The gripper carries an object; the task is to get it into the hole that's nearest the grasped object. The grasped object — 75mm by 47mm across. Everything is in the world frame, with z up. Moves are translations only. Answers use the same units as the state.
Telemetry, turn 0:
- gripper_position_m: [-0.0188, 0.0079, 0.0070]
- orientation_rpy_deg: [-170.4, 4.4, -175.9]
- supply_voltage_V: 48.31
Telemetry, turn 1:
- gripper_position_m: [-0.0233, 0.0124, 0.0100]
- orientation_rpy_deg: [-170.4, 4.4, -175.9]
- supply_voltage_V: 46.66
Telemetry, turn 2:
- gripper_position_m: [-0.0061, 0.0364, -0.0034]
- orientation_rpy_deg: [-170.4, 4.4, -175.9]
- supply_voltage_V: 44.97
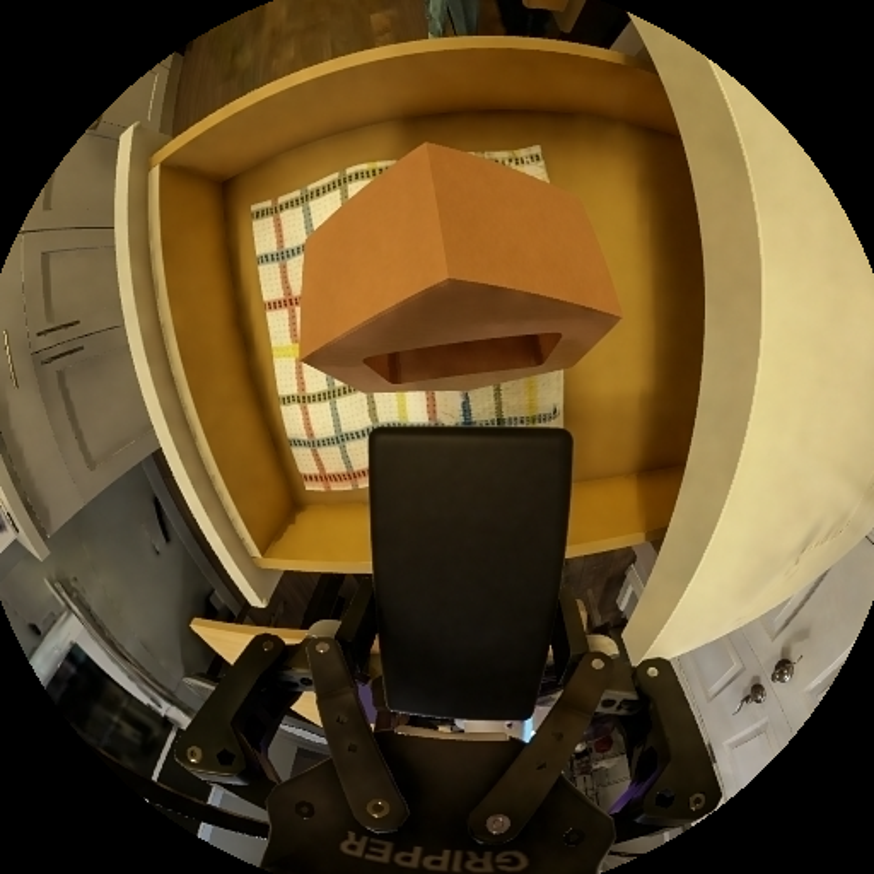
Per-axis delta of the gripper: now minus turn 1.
[0.0172, 0.0240, -0.0134]

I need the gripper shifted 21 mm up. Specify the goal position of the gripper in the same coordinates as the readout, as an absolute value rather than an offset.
[-0.0061, 0.0364, 0.0176]

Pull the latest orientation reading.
[-170.4, 4.4, -175.9]
